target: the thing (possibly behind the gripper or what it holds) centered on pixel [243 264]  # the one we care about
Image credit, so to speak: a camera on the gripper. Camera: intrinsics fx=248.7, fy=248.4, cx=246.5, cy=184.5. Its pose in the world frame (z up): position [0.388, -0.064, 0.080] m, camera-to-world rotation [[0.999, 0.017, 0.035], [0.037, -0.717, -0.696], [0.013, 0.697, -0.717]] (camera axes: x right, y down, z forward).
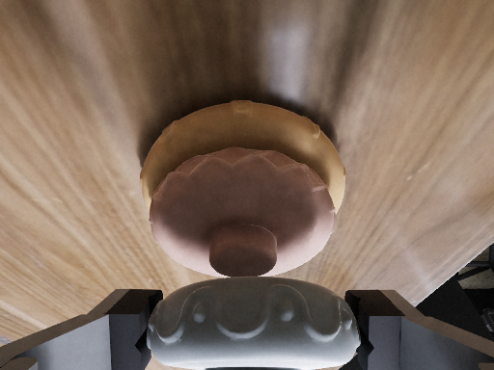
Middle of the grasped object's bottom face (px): (252, 301)
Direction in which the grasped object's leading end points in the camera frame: [0.00, -0.78, 0.63]
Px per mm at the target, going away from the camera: 1.3
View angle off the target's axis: 62°
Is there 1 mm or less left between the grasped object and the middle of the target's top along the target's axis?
No
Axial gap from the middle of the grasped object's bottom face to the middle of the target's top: 14.4 mm
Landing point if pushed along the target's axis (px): (251, 261)
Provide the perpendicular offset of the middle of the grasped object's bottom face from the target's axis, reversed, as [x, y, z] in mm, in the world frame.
[-3.0, -2.1, 0.0]
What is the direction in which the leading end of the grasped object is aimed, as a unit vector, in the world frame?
[0.01, 0.12, -0.99]
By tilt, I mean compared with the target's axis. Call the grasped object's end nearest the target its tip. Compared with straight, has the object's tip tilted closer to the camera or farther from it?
Closer to the camera.
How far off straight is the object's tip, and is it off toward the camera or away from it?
7°, toward the camera
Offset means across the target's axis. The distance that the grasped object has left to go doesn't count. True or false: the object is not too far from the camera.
True
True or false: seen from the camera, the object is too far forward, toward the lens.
True
